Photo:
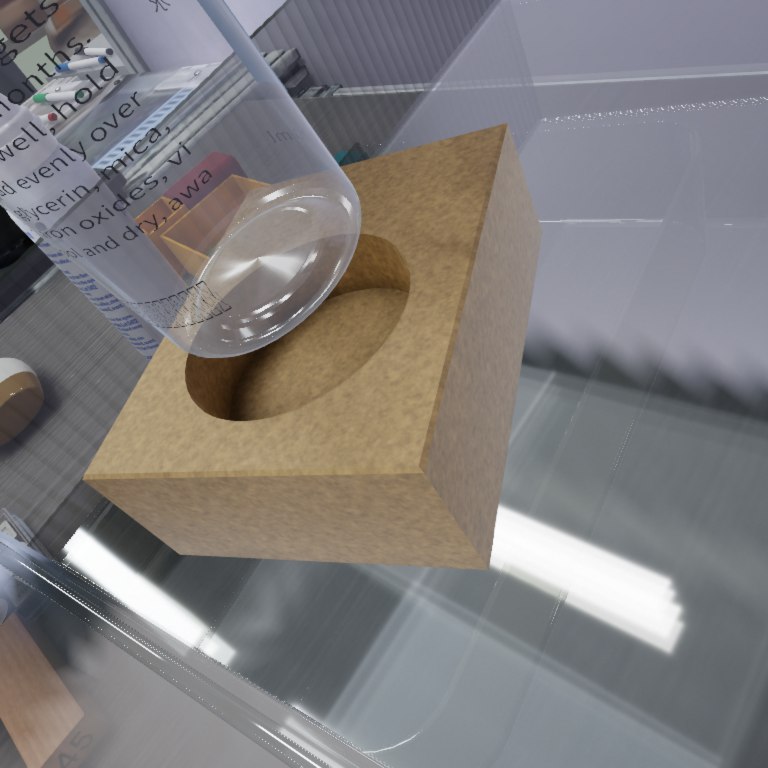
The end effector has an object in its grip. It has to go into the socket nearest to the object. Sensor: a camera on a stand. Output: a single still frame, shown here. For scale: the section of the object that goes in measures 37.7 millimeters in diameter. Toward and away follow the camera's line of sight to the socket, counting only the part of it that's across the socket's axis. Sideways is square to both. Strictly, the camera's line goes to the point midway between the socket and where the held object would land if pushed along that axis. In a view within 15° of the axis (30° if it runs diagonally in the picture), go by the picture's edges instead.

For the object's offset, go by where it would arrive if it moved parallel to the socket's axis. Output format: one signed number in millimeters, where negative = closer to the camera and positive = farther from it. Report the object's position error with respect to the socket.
1.3
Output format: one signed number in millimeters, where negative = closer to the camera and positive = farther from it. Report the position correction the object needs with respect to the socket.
-1.3
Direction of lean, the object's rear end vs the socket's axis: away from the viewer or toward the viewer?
Toward
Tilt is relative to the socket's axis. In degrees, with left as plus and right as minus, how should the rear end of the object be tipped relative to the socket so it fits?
-7.4°
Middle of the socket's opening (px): [293, 318]
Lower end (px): [267, 267]
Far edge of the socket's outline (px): [258, 267]
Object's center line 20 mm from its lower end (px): [182, 177]
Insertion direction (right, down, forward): [0.40, 0.63, 0.67]
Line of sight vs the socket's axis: 57.0°
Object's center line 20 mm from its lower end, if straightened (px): [194, 163]
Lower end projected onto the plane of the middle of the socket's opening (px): [297, 310]
